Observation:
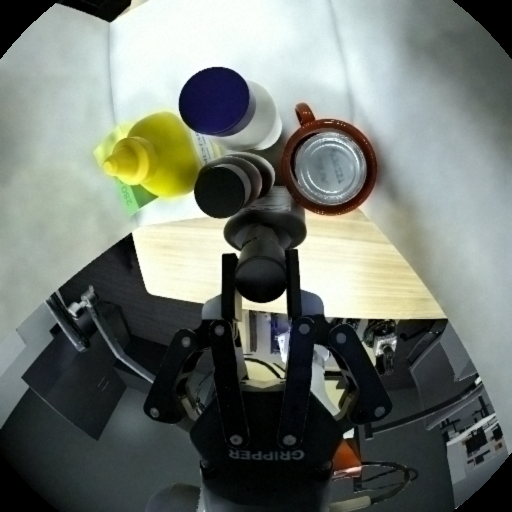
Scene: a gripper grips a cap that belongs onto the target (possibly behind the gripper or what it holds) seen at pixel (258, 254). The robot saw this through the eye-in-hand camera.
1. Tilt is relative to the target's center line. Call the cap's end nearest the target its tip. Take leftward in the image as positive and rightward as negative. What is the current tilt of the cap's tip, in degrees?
4°

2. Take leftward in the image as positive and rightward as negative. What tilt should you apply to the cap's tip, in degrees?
-4°

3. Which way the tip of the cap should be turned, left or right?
It should be turned to the right.

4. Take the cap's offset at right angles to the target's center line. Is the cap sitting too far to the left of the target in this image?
No

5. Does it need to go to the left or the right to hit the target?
left

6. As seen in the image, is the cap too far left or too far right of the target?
Too far right

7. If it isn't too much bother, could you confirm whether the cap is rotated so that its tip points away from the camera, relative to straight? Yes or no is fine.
Yes

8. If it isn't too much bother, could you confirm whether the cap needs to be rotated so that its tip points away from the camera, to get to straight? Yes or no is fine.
No

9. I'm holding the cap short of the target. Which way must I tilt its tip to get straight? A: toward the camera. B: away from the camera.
A
